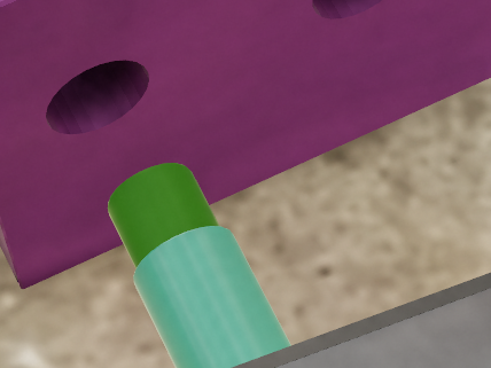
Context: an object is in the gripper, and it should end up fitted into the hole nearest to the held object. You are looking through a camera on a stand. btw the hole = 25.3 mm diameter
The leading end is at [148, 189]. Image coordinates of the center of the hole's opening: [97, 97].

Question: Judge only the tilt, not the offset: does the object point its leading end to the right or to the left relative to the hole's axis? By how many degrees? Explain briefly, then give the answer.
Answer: Leading end at [148, 189]
30 mm back along its center line: [206, 304]
If it were straight, that would be at [208, 301]
The difference has a component of 3.2 px to the left
At about 4.8 px/mm, that's 3.2 / 4.8 = 0.7 mm
Its rear end leans asin(0.7 / 30) = 1° that way, so its leading end points to the right
Answer: Right, 1°
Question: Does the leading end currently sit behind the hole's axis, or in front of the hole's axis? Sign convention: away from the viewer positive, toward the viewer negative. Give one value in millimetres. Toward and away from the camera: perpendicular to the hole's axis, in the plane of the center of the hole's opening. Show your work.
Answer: Leading end at [148, 189], hole at [97, 97]
Gap along the axis ≈ 31.2 mm
Pushed straight in, it lands at [89, 80]
Its miss has a component of 19.3 px toward the viewer
Scale that way ≈ 2.34 px/mm
Offset = 19.3 / 2.34 = 8.2 mm
Answer: -8.2
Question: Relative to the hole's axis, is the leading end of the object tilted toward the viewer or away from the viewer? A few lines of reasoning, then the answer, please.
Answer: Leading end at [148, 189]
30 mm back along its center line: [206, 304]
If it were straight, that would be at [208, 301]
The difference has a component of 2.0 px away from the viewer
At about 2.02 px/mm, that's 2.0 / 2.02 = 1.0 mm
Its rear end leans asin(1.0 / 30) = 2° that way, so its leading end points toward the viewer
Answer: Toward
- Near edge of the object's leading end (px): [138, 170]
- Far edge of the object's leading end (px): [158, 207]
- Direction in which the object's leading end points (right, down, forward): [-0.41, -0.80, 0.44]
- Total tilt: 2°
